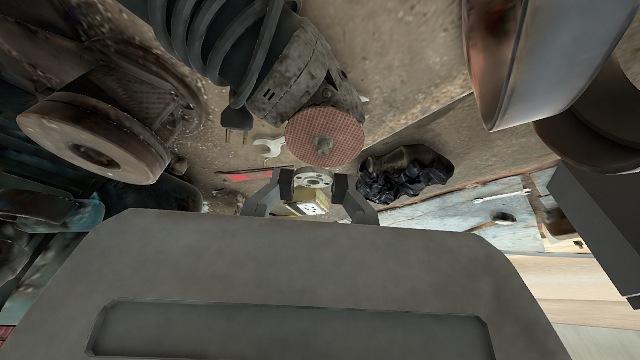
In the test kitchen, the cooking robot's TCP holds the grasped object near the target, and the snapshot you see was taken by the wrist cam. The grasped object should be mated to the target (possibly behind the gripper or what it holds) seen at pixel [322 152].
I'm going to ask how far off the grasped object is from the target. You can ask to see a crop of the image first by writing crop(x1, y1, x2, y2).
crop(260, 120, 360, 220)
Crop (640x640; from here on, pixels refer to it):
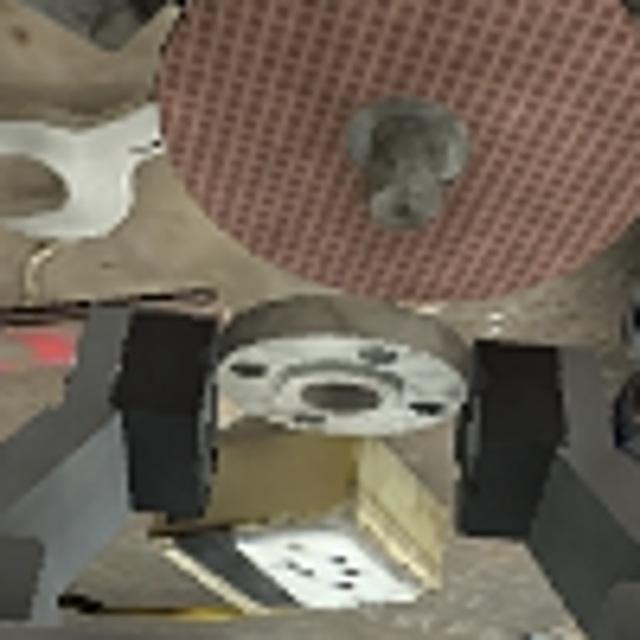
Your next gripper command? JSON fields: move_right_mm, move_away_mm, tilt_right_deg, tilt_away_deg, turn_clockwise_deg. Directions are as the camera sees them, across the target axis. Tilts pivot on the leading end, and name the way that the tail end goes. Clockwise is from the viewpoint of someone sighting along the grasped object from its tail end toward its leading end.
{"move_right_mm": 4.4, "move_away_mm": -9.9, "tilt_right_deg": -3, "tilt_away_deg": -12, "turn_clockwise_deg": 0}
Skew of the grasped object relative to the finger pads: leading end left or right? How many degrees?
Can't tell exactly from this view: somewhere between 20.0° left and 11.0° right. A closer look or another angle would help.
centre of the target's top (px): [400, 209]
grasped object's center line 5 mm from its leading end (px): [341, 390]
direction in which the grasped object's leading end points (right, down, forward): [0.06, -0.92, 0.39]
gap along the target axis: 15 mm
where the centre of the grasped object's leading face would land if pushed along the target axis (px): [357, 258]
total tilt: 12.0°
